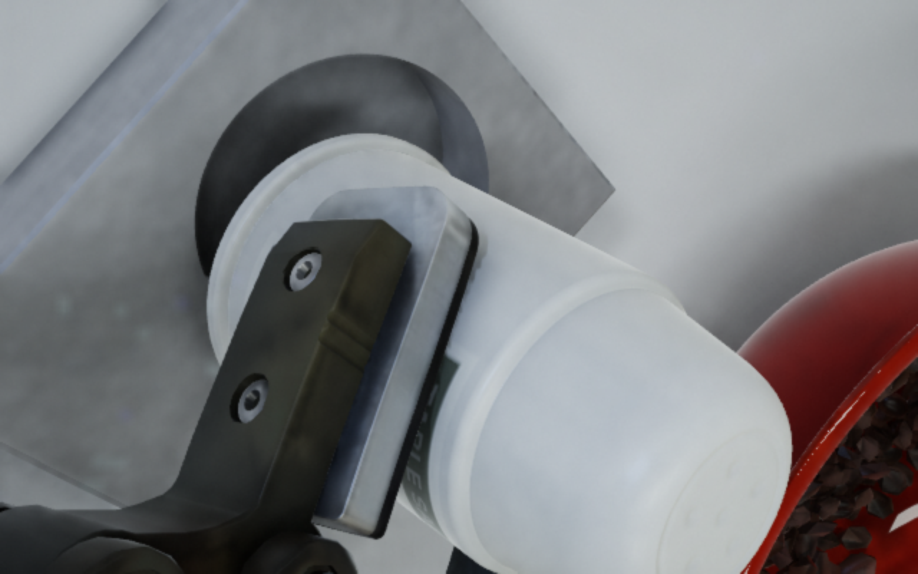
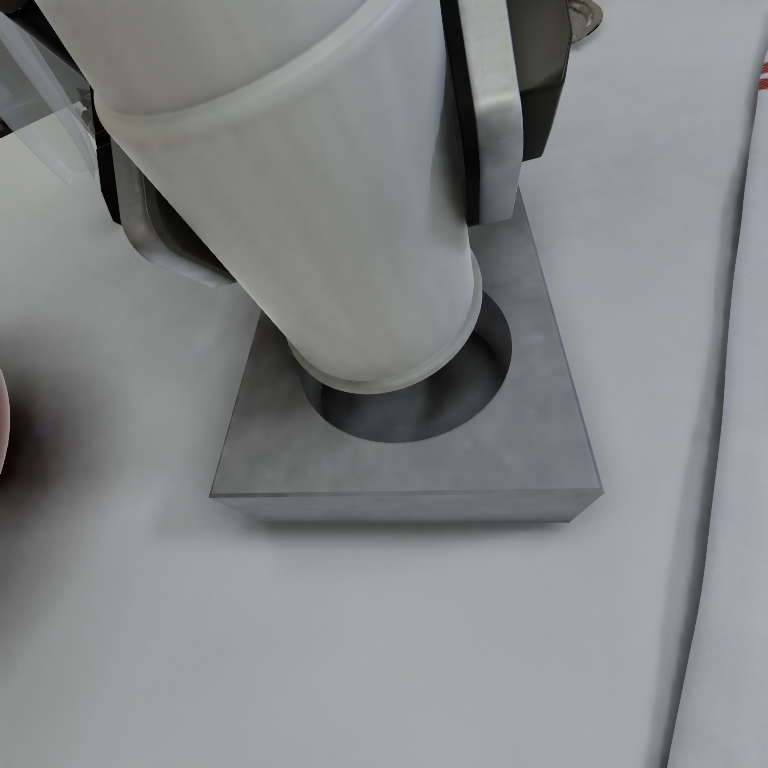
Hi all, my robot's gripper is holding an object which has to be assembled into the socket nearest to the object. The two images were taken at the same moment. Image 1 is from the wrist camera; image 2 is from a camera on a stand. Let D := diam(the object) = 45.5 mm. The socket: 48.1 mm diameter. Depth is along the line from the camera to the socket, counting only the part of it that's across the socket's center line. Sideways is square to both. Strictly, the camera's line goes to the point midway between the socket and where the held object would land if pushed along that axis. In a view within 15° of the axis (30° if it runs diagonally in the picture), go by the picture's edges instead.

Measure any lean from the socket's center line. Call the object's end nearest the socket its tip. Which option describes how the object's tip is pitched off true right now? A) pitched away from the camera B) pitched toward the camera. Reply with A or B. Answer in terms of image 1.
B
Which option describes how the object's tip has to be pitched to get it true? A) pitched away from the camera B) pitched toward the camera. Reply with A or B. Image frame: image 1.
A
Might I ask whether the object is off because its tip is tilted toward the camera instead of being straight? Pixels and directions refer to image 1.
Yes
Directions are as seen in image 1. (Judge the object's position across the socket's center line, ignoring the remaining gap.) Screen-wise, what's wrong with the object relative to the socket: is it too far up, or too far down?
It's too far down on the screen.
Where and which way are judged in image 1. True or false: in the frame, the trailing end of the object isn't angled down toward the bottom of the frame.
True
